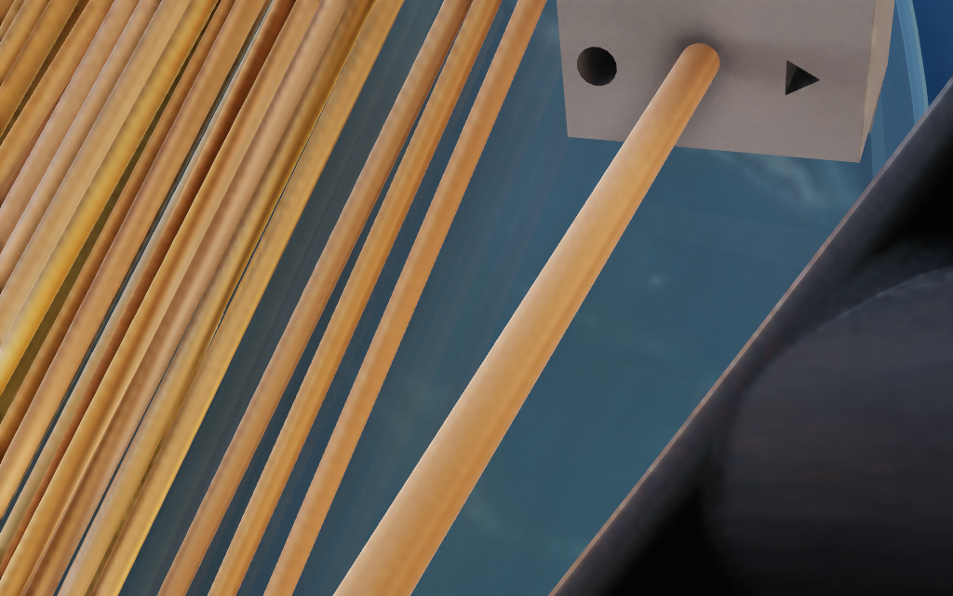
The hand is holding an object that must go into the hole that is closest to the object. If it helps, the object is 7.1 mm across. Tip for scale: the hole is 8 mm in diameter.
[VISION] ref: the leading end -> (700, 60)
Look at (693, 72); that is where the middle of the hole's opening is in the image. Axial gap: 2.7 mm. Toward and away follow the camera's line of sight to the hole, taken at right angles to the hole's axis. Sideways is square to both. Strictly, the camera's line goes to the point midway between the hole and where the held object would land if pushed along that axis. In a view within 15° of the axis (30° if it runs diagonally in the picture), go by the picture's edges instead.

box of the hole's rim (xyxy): [672, 51, 714, 92]
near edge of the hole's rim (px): (703, 54)

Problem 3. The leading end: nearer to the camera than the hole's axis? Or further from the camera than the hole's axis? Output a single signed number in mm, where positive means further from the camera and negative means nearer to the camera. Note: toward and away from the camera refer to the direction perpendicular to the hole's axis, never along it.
-4.2
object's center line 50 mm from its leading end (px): (612, 204)
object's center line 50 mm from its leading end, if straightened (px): (616, 203)

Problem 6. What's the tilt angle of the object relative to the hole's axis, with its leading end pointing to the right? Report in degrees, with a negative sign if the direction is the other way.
0

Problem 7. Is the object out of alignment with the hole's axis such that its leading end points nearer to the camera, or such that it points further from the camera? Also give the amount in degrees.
nearer, 1°

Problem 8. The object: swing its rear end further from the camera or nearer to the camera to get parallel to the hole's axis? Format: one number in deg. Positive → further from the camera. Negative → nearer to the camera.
-1
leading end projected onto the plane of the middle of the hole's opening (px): (704, 54)
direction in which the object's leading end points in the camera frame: [0.41, -0.58, 0.70]
